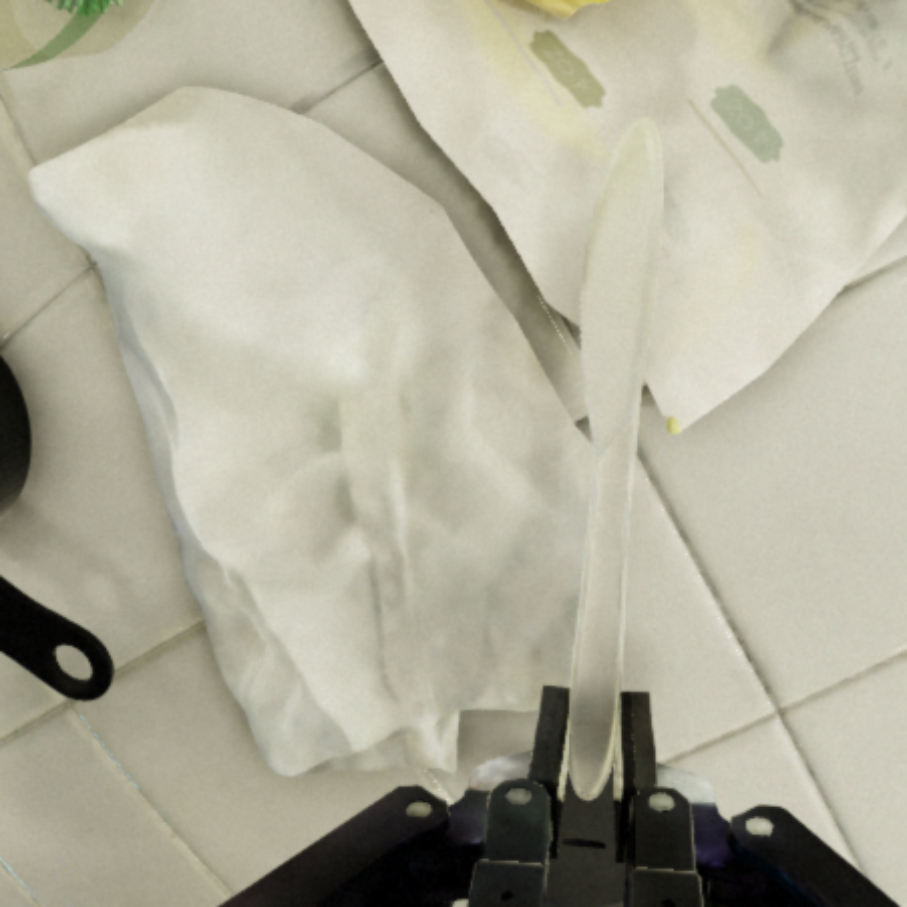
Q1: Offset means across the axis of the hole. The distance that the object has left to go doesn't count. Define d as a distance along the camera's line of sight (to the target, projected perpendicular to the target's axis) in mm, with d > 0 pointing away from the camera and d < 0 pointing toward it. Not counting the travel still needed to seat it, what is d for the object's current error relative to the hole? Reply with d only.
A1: -4
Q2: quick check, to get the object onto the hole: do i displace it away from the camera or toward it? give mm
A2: away from the camera, 4 mm
